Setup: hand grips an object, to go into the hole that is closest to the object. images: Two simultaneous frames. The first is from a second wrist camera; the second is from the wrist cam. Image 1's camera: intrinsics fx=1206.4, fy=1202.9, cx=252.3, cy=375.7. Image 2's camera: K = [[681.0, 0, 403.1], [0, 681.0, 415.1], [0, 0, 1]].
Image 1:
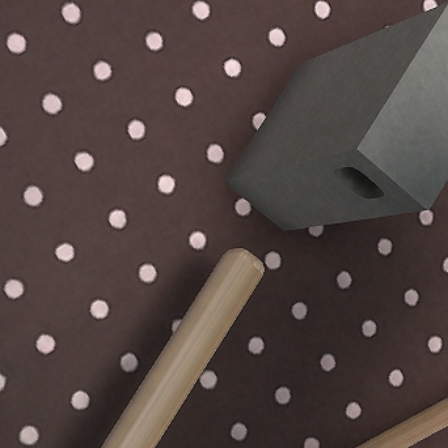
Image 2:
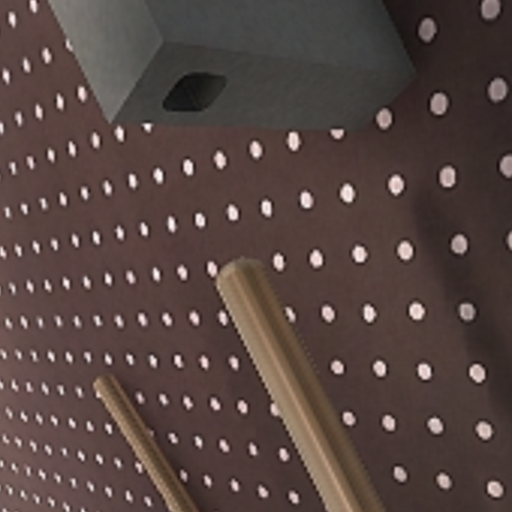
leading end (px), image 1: [249, 255]
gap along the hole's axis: 22 mm
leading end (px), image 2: [234, 264]

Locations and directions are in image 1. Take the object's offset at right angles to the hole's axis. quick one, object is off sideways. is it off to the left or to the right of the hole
to the left

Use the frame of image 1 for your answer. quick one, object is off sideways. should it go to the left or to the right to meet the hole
to the right
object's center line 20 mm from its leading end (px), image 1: [184, 357]
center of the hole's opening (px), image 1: [358, 183]
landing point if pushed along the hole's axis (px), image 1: [316, 149]
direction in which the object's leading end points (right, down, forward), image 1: [0.51, -0.84, 0.20]
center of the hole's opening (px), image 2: [195, 93]

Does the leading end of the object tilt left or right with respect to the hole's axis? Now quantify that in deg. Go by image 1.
0°

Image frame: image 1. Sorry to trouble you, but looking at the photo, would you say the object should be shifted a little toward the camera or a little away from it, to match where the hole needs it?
away

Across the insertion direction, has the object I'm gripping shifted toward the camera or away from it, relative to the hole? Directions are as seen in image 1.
It has shifted toward the camera.
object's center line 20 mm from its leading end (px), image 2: [294, 384]
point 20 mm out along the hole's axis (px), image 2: [258, 222]
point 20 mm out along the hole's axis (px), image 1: [298, 279]
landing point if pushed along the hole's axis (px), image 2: [170, 133]
